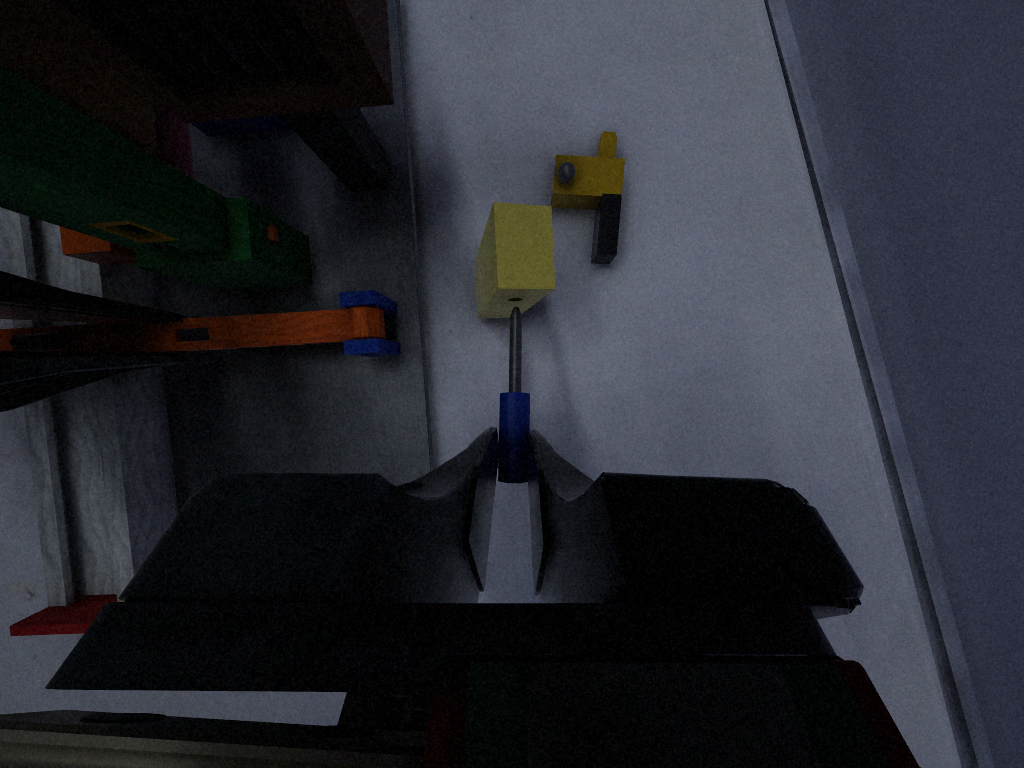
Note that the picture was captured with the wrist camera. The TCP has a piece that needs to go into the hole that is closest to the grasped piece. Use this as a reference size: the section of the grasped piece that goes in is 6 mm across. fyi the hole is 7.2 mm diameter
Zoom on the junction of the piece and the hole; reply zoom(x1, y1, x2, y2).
zoom(480, 270, 580, 370)
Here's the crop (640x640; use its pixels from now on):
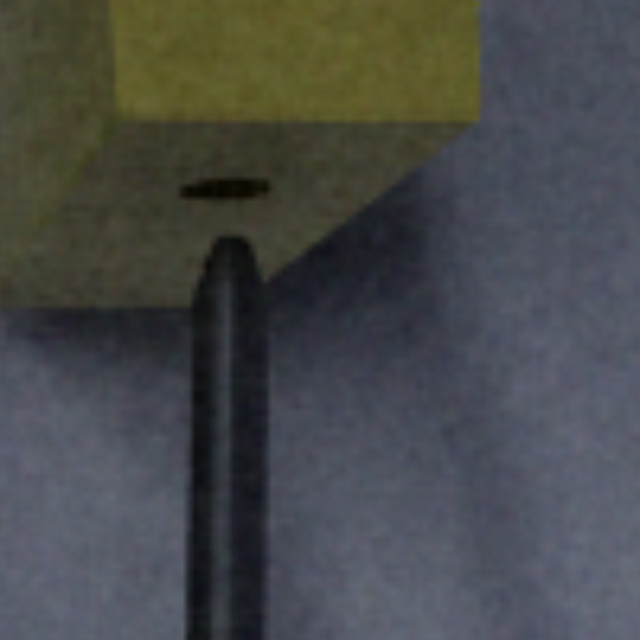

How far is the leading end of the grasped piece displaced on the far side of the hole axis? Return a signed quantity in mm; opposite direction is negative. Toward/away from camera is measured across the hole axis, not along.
0.1

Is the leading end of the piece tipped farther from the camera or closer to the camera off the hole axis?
farther

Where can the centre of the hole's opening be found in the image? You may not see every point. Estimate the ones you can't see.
[225, 190]

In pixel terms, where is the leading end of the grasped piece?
[231, 240]

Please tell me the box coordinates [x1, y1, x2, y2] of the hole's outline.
[178, 178, 272, 201]

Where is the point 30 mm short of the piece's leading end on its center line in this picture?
[226, 618]

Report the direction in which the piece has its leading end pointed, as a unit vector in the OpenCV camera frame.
[0.01, -0.99, 0.16]

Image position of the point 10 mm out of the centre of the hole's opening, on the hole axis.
[232, 320]

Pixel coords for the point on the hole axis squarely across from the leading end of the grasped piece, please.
[228, 240]

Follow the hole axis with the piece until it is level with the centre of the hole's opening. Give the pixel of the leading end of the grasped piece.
[228, 190]
